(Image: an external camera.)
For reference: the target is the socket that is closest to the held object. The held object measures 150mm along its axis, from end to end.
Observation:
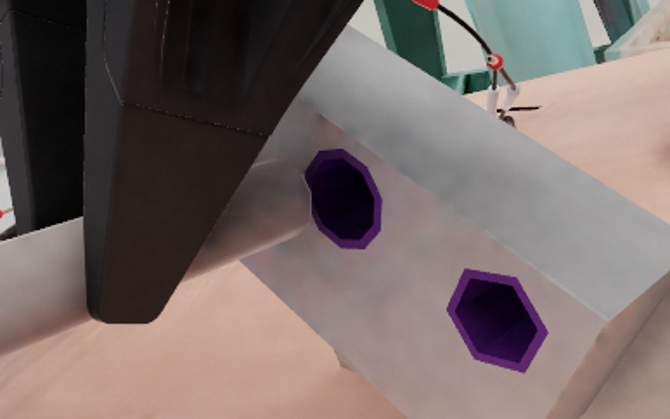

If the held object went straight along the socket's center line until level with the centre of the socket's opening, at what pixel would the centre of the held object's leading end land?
[310, 186]
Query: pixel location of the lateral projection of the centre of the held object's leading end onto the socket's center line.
[321, 208]
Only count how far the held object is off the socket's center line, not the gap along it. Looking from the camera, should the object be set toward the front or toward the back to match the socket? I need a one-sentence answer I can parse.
It should be set toward the front.
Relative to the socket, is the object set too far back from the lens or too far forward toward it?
Too far back from the lens, 8 mm.
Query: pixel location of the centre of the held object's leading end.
[290, 194]
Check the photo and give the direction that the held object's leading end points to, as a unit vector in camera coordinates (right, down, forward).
[0.71, -0.27, 0.65]
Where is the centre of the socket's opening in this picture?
[341, 199]
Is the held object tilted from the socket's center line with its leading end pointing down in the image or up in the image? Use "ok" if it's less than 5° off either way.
ok
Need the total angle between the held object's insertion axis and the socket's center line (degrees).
1°
